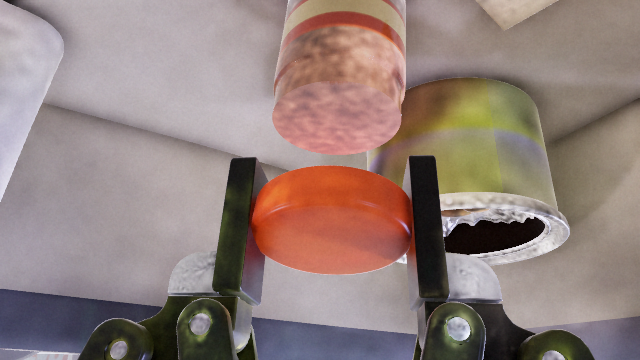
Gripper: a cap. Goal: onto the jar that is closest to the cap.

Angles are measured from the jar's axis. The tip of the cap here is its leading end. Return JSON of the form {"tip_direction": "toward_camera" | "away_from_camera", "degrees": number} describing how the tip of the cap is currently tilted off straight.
{"tip_direction": "away_from_camera", "degrees": 9}

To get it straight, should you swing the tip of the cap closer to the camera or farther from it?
closer

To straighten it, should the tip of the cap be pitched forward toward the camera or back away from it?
The tip should be pitched forward toward the camera.
